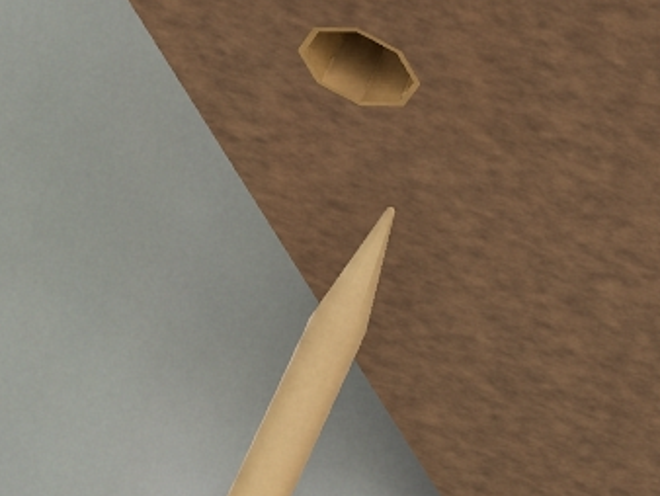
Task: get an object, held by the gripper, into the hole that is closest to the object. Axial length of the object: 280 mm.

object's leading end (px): x=391, y=209
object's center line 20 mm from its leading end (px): x=301, y=404
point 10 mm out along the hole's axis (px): x=313, y=169
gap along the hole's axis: 6 mm
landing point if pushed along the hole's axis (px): x=416, y=152
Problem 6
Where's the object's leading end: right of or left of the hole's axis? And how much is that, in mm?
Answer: right, 7 mm
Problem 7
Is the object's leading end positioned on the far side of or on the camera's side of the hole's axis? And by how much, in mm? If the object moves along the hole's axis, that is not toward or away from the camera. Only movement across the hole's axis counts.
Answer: far side, 8 mm
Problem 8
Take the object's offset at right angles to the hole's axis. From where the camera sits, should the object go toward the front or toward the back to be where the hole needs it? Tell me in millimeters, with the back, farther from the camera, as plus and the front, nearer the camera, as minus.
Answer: -8 mm
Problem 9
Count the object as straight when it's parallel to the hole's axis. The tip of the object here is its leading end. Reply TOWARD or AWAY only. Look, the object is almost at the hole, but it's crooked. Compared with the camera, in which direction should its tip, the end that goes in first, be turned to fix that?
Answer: TOWARD
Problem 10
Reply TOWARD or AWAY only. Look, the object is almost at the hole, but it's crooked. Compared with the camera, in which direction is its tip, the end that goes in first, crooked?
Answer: AWAY
